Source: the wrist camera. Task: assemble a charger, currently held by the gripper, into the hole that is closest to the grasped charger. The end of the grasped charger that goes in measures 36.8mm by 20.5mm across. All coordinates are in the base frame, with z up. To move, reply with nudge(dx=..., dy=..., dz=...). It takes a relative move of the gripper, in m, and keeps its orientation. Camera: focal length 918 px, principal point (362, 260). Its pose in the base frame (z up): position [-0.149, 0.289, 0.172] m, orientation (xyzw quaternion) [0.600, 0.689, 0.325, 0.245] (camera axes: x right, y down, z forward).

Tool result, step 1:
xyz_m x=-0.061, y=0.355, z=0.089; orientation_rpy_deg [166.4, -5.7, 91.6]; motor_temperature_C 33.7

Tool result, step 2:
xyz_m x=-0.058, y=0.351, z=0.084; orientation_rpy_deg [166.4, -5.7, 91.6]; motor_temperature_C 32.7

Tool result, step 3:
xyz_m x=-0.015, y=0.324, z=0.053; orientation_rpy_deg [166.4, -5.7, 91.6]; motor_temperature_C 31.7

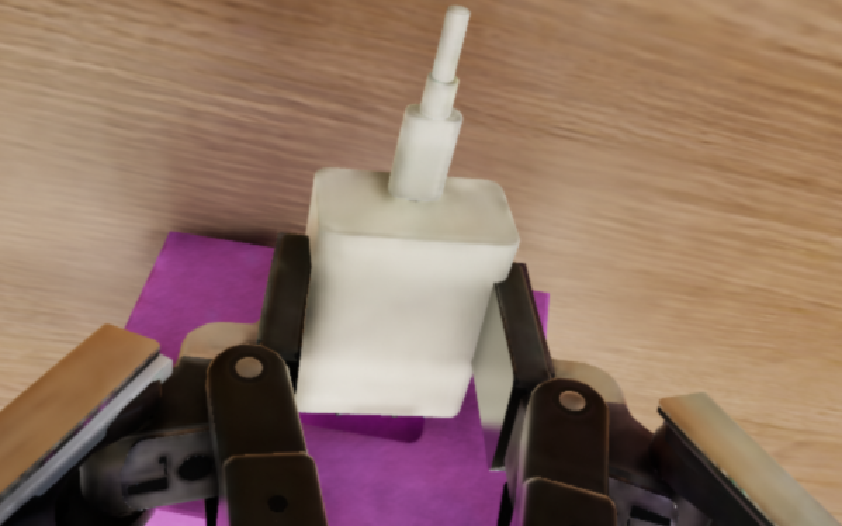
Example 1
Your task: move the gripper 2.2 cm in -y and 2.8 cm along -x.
nudge(dx=-0.028, dy=-0.022, dz=0.000)

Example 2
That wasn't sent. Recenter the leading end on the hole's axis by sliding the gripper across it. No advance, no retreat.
nudge(dx=0.001, dy=-0.004, dz=-0.007)

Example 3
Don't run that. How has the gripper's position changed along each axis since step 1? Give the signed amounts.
x=0.046, y=-0.031, z=-0.036
